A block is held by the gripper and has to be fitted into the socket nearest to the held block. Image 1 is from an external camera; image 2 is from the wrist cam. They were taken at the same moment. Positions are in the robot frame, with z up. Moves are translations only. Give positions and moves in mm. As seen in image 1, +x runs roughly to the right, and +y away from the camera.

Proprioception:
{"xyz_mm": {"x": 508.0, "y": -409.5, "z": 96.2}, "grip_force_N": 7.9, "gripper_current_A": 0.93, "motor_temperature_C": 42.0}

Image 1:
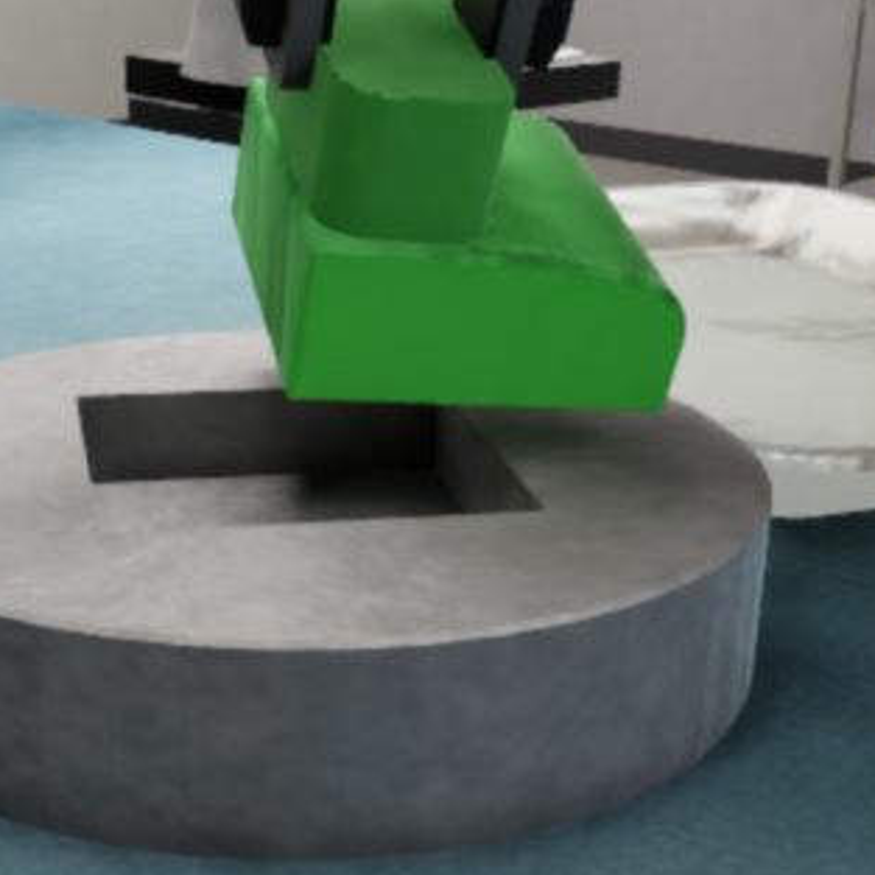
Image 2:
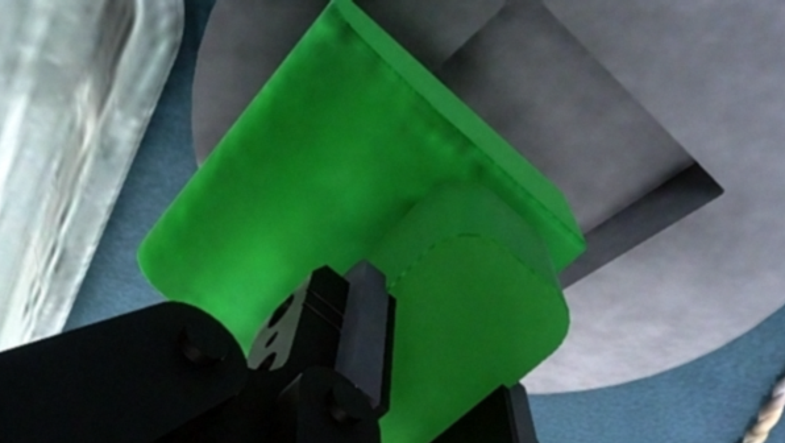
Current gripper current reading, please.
0.93 A
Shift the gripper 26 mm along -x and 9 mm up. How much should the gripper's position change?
{"x": -26.0, "y": 0.0, "z": 9.0}
